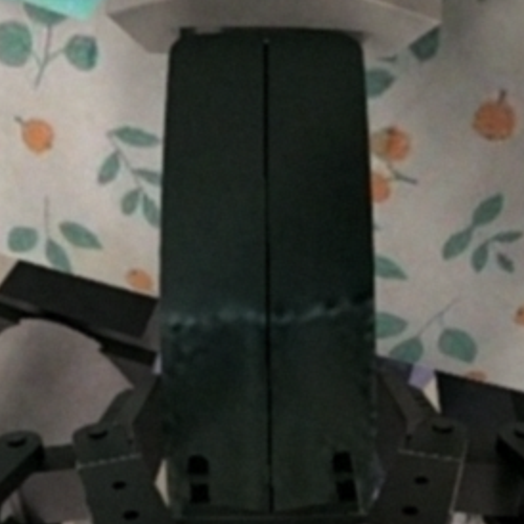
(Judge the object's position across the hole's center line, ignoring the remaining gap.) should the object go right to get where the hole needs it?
yes
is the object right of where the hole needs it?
no
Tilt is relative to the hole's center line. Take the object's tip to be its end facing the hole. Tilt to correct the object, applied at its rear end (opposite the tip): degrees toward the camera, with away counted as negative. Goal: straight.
-18°
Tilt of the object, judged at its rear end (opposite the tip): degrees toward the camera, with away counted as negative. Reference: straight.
18°
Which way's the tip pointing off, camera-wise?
Away from the camera.
